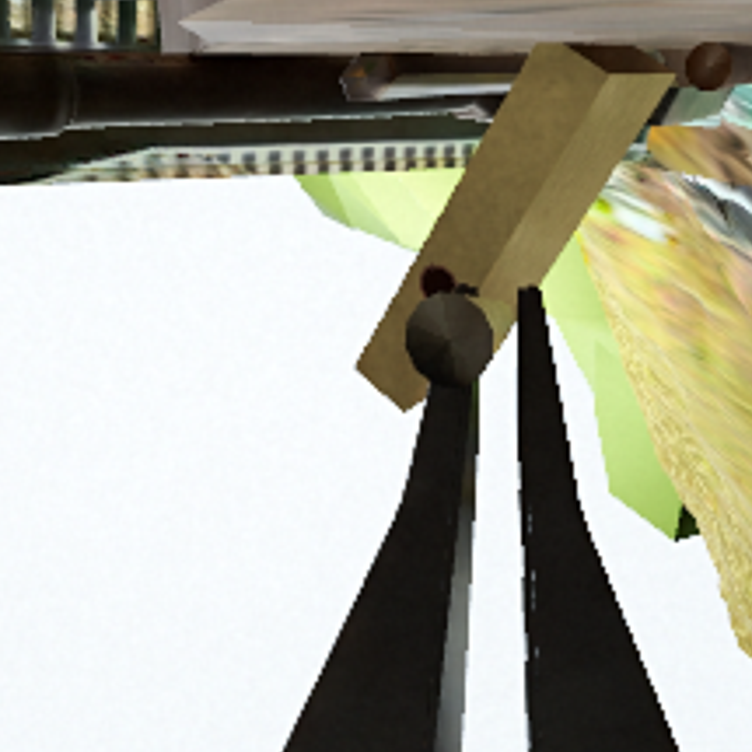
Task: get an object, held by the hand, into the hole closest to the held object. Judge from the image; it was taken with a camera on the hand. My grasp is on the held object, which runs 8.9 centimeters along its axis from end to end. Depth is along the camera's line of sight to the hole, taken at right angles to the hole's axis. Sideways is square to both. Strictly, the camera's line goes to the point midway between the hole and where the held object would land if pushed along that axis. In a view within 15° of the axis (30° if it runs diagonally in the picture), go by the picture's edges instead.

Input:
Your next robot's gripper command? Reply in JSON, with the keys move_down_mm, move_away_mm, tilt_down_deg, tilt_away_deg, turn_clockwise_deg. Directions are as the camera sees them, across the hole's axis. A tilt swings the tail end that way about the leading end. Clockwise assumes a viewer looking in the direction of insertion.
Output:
{"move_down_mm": -8.9, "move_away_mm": 9.8, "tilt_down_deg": 2, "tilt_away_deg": 28, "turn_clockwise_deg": 0}
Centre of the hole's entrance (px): (438, 285)
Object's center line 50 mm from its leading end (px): (480, 324)
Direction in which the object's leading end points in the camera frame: [0.04, 0.09, 1.00]
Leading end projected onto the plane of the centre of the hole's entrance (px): (506, 310)
